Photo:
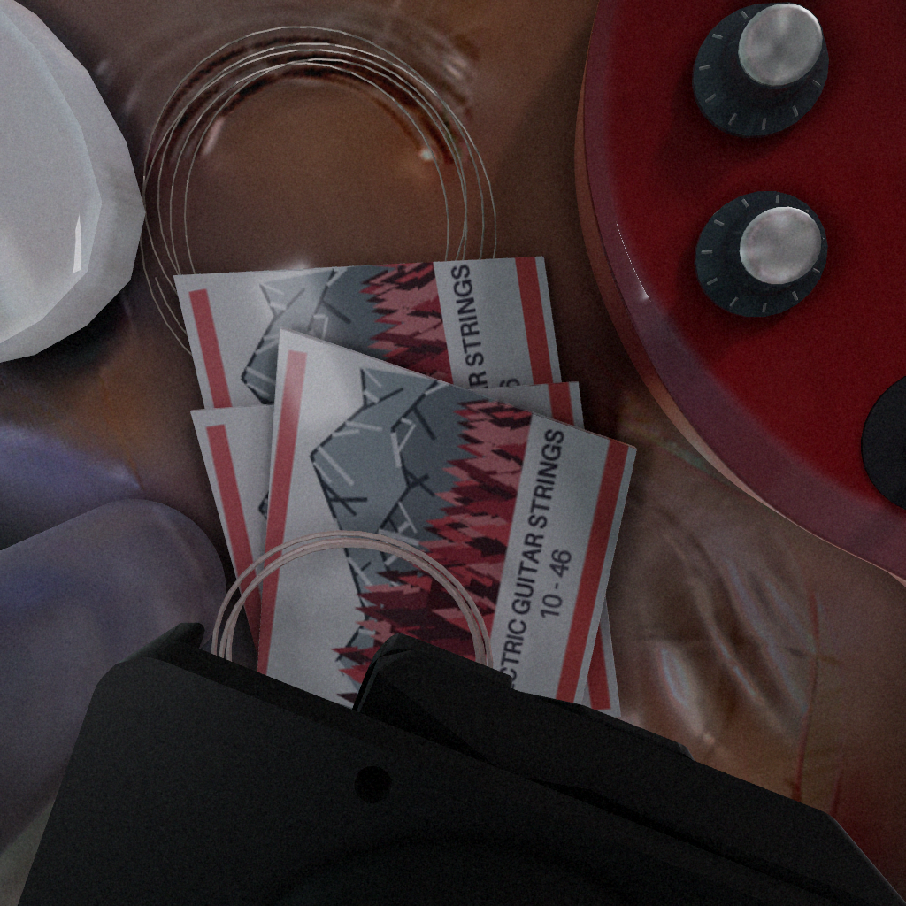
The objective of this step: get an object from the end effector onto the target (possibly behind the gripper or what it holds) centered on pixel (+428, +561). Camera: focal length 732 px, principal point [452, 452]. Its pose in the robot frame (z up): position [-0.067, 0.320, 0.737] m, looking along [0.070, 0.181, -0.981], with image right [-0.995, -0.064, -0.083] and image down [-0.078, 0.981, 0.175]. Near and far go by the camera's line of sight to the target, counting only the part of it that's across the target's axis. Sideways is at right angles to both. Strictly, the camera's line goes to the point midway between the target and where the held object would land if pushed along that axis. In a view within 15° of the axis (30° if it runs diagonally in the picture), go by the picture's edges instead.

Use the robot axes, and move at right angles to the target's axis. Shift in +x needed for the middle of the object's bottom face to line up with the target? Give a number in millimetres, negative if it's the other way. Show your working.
Move right ≈ 8.5 mm, along [-0.94, 0.33, 0.00]
Move away from the camera ≈ -24.2 mm, along [0.33, 0.94, 0.00]
x: 8.5 × -0.94 + -24.2 × 0.33 = -16.0 mm
Answer: -16.0

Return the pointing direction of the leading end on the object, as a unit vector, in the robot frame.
[0.00, 0.02, -1.00]

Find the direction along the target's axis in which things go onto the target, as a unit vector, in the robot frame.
[0.00, 0.00, -1.00]

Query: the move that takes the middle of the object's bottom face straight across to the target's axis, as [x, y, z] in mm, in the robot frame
[-16.0, -20.1, 0.0]

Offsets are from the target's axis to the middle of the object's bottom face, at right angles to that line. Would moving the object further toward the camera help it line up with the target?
Yes

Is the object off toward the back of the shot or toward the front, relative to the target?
Toward the back

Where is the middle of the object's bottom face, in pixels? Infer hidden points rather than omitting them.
[347, 666]

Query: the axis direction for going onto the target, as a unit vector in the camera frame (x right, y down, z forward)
[0.08, -0.18, 0.98]

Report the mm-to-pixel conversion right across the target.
3.6

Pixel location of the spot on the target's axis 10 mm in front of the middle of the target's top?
[423, 573]

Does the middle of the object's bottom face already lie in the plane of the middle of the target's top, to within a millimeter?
no

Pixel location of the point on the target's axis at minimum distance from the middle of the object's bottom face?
[415, 595]

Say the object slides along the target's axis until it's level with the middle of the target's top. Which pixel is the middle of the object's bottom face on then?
[367, 624]
